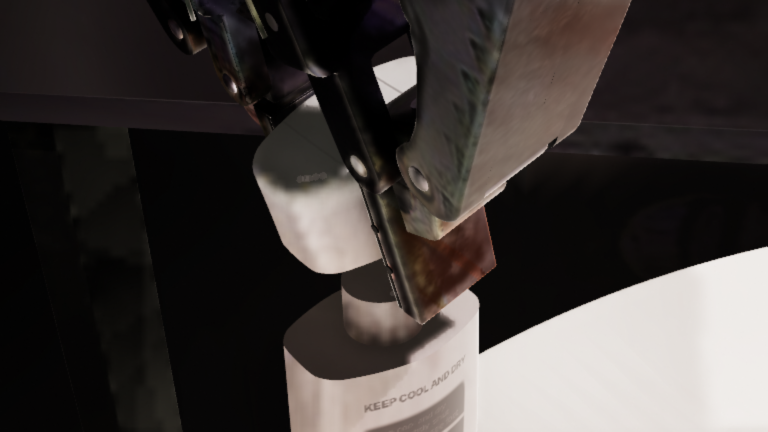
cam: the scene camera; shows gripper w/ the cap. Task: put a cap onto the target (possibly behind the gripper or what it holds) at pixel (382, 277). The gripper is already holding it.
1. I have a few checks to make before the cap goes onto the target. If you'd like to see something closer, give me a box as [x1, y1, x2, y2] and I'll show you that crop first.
[210, 30, 550, 370]
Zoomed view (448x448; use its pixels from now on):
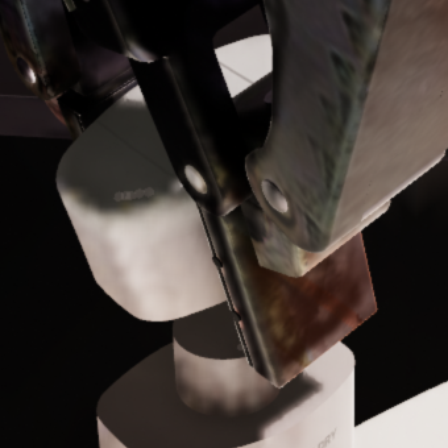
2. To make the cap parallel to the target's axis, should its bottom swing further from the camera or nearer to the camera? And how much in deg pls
11 deg nearer
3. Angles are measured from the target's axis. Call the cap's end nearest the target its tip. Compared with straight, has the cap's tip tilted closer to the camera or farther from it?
Farther from the camera.
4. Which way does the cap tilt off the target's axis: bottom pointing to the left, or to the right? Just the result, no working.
Right
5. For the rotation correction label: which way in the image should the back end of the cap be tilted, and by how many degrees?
Right, 11°
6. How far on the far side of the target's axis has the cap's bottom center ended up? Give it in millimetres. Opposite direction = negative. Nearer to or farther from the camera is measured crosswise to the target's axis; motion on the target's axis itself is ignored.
1.5
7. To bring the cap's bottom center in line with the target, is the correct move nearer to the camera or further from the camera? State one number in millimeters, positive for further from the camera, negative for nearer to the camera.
-1.5
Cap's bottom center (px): [230, 221]
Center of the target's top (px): [226, 326]
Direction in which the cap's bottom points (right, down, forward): [0.22, 0.72, 0.66]
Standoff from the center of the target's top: 19.0 mm
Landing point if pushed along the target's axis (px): [233, 320]
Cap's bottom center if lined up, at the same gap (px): [223, 227]
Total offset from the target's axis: 1.9 mm
